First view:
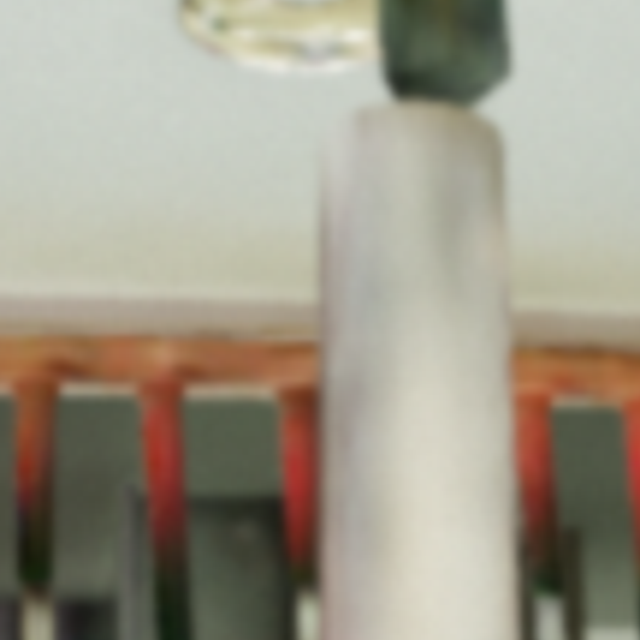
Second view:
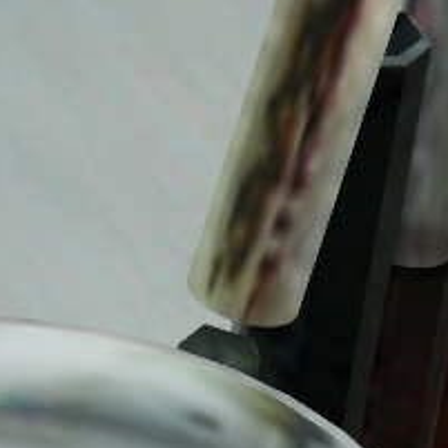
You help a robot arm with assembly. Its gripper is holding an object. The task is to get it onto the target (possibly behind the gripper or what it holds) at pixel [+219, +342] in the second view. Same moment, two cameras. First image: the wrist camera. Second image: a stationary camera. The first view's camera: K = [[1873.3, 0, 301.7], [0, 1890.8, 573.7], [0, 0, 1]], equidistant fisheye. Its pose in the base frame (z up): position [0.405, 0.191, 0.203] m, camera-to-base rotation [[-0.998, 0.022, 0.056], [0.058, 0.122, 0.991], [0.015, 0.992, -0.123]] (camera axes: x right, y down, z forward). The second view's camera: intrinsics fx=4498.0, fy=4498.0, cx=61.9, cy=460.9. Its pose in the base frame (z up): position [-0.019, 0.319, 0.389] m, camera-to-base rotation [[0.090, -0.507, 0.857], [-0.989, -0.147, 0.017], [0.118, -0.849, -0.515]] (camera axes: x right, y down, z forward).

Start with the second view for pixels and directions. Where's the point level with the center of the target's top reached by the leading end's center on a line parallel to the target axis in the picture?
[236, 333]
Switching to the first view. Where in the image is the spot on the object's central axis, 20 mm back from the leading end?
[415, 427]
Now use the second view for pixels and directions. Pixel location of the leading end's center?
[242, 295]
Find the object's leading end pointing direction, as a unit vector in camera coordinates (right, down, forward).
[-0.25, 0.83, 0.50]
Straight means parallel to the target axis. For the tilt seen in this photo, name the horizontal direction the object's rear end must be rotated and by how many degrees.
Left, 8°
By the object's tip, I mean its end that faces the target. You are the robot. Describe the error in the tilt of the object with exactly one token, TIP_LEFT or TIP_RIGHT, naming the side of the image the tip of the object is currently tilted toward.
TIP_LEFT
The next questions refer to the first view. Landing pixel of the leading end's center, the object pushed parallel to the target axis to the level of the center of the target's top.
[408, 80]
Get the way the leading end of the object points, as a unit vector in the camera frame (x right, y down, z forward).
[0.00, -0.97, 0.26]
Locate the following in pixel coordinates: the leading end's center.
[410, 145]
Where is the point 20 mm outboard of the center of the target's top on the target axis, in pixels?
[456, 372]
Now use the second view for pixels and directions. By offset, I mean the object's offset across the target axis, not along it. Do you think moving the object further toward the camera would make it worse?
No
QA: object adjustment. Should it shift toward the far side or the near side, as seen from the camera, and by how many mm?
Near side, 2.6 mm
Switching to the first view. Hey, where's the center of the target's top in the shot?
[446, 88]
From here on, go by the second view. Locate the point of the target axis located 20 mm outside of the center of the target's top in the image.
[245, 177]
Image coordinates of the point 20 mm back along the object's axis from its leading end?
[295, 133]
